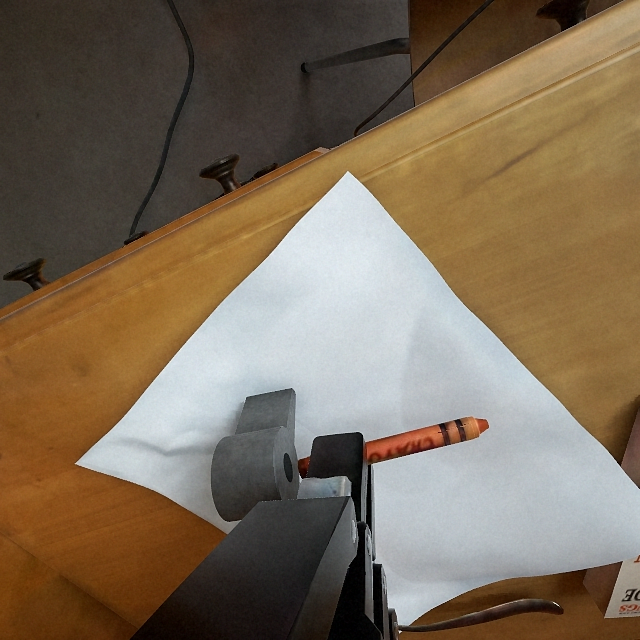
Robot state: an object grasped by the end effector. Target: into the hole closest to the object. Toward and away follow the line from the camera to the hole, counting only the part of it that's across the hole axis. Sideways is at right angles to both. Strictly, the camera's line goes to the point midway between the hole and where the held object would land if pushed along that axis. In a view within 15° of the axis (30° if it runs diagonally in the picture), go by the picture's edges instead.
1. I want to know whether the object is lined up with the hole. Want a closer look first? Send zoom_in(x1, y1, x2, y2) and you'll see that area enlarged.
zoom_in(230, 390, 330, 490)
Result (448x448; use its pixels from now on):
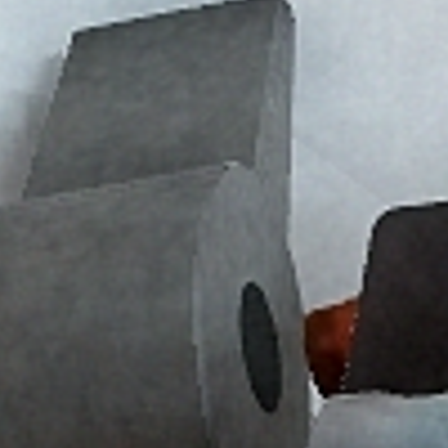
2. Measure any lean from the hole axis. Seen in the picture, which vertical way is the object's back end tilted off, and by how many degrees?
Up, 4°
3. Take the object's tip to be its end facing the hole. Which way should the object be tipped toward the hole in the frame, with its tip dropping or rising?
rising
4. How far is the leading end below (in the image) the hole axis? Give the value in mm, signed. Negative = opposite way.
1.7
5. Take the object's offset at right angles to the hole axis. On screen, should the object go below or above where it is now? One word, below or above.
above
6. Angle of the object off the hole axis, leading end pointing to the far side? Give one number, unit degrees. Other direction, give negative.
-1
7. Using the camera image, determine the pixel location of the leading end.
[315, 358]
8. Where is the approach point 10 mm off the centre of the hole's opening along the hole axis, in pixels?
[363, 330]
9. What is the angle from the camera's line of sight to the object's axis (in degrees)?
76
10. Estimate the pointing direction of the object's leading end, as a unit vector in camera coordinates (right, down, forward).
[-0.96, 0.27, 0.09]
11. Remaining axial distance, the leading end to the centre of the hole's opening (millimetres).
4.2 mm
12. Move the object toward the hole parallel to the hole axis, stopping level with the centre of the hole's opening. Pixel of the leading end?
[274, 364]
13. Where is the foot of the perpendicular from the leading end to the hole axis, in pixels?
[303, 339]
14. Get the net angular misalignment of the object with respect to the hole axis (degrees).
4
